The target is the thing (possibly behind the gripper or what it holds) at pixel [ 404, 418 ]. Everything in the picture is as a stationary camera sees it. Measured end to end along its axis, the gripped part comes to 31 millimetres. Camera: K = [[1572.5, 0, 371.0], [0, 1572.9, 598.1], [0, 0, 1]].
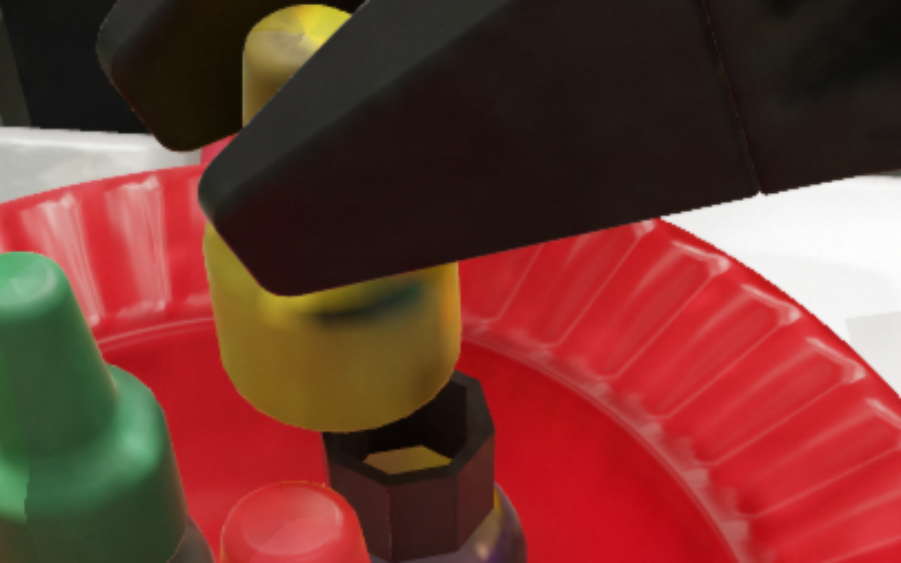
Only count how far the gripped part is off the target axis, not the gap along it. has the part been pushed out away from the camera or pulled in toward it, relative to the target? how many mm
pulled in toward the camera, 1.6 mm

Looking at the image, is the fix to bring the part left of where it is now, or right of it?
The fix is to bring it right.

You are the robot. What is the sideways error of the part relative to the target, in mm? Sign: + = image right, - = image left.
-5.2 mm
